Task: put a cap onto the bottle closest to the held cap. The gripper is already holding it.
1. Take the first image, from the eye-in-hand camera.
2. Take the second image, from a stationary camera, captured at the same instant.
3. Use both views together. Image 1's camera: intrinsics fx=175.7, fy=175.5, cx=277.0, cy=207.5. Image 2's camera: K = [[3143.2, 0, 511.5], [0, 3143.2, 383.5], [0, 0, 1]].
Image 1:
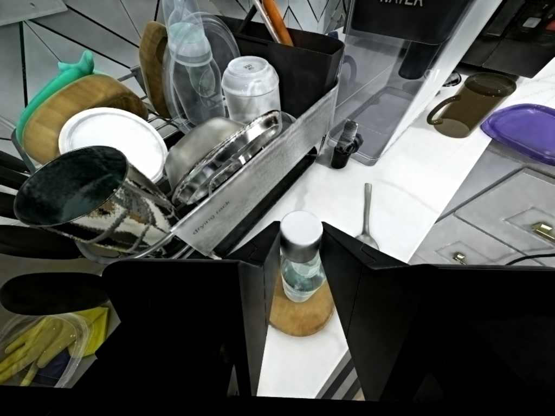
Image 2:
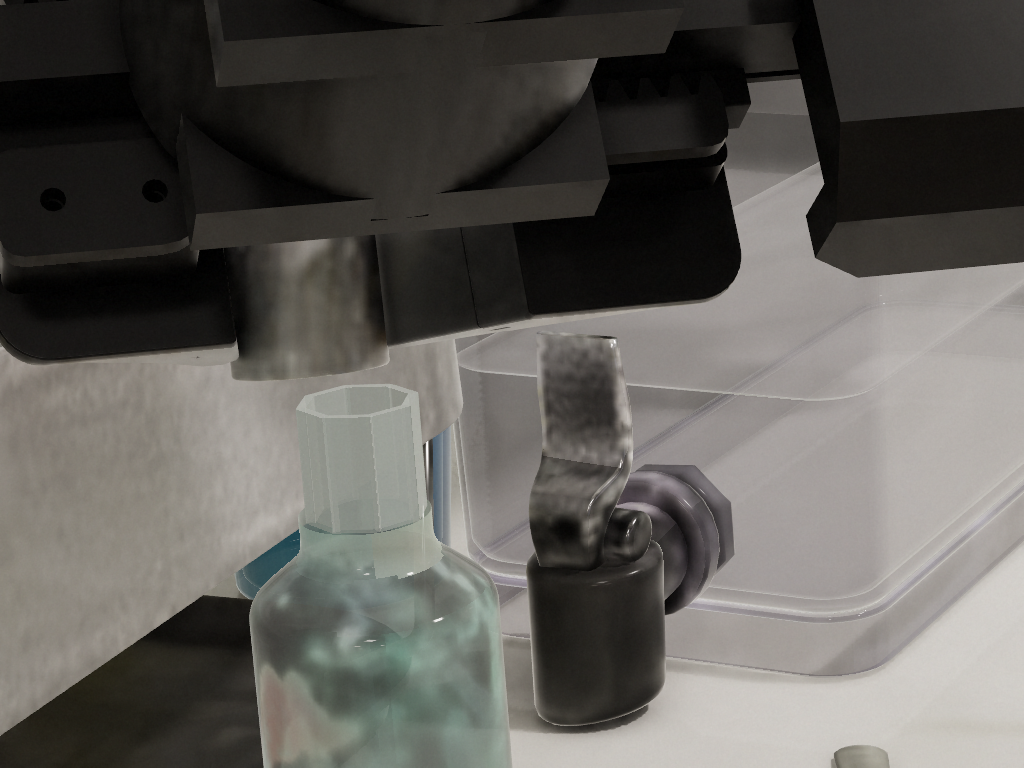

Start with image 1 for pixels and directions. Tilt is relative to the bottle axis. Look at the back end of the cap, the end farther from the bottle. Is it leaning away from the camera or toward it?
Away
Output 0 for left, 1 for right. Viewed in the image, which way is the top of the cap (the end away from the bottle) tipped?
0
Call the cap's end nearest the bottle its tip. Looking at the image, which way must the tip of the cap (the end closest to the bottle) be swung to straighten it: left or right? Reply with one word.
left
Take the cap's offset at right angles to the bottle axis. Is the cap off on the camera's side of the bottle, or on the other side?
the other side
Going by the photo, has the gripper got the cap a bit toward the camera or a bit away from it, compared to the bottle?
A bit away from the camera, 2.4 mm.
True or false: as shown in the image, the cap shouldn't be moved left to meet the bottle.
True
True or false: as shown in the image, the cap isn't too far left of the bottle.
False
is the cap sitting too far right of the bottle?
no
